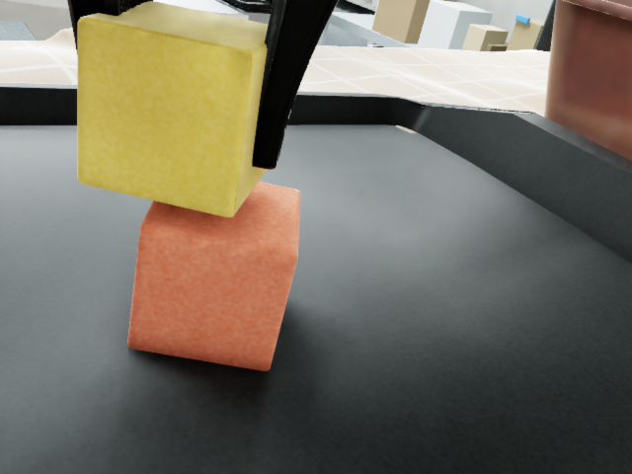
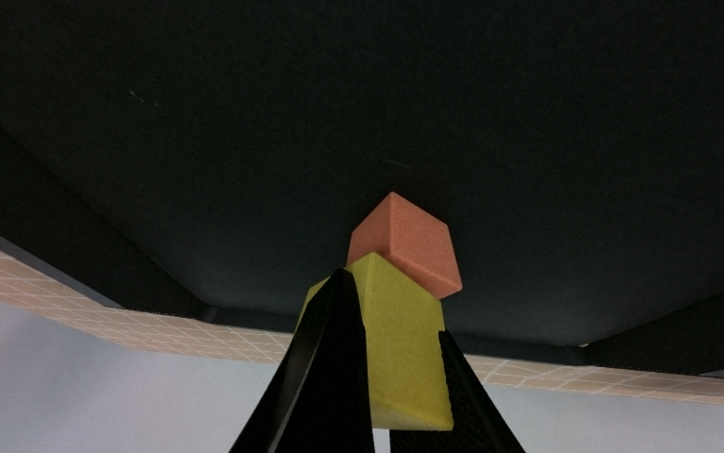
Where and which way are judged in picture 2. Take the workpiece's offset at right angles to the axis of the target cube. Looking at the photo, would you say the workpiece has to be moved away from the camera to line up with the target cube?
Yes

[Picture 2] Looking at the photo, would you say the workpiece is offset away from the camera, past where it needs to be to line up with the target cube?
No

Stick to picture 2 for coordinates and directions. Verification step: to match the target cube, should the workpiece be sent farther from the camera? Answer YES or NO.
YES

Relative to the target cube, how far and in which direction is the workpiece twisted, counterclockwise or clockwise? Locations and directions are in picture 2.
It's twisted 10° clockwise.

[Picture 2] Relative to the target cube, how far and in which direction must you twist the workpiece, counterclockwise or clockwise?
Twist it 10° counterclockwise.

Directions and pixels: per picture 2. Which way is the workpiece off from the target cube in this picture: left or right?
left

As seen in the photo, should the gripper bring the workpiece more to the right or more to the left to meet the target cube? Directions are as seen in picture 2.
It should bring it more to the right.

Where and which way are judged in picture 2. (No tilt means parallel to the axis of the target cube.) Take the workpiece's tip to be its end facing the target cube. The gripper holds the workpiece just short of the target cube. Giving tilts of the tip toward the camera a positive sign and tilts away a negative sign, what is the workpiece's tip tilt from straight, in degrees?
-3°

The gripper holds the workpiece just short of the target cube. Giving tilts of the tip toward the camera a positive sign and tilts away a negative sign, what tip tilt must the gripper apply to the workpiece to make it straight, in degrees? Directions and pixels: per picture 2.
+3°

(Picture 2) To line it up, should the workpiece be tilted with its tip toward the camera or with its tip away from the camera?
Tilt it 3° with its tip toward the camera.

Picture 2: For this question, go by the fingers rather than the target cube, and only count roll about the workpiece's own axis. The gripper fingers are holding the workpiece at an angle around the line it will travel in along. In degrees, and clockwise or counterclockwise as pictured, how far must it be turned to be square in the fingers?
9 degrees, counterclockwise
